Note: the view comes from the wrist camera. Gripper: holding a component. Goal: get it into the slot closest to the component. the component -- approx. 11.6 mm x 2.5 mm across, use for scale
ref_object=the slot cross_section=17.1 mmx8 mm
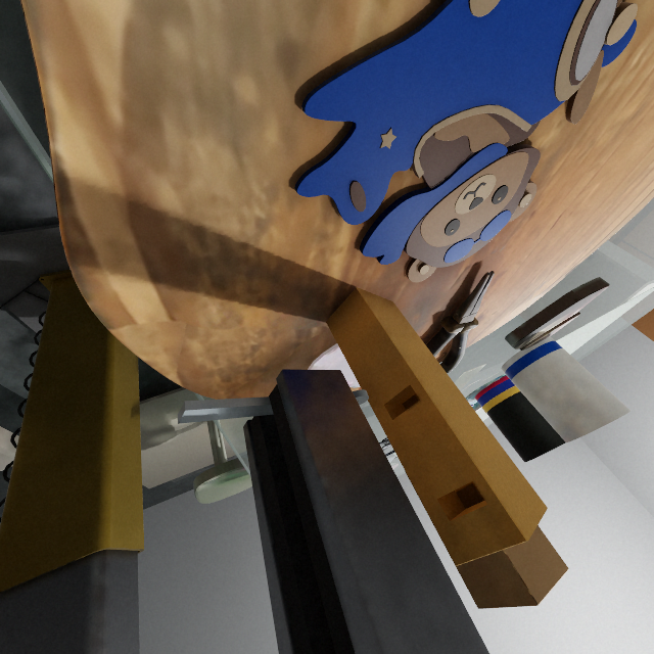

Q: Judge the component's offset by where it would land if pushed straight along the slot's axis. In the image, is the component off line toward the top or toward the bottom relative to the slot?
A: Toward the top
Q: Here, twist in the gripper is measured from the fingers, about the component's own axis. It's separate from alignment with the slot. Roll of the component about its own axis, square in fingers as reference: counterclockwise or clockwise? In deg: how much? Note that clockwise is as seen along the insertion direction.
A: Clockwise, 6 deg
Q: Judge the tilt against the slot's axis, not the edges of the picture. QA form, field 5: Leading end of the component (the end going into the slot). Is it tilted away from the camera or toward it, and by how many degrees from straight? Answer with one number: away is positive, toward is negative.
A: -8°
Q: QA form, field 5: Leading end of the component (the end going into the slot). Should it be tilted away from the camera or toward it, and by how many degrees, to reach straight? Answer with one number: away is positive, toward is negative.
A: 8°
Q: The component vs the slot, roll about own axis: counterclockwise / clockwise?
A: Clockwise
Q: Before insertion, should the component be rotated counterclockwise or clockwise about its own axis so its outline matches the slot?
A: Counterclockwise
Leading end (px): (364, 398)
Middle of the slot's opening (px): (401, 402)
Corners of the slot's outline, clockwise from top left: (384, 404), (410, 384), (420, 400), (392, 420)
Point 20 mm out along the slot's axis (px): (375, 403)
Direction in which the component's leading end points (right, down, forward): [0.79, 0.10, 0.60]
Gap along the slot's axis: 26 mm
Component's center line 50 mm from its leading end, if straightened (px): (253, 402)
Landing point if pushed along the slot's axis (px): (399, 397)
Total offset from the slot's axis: 2 mm
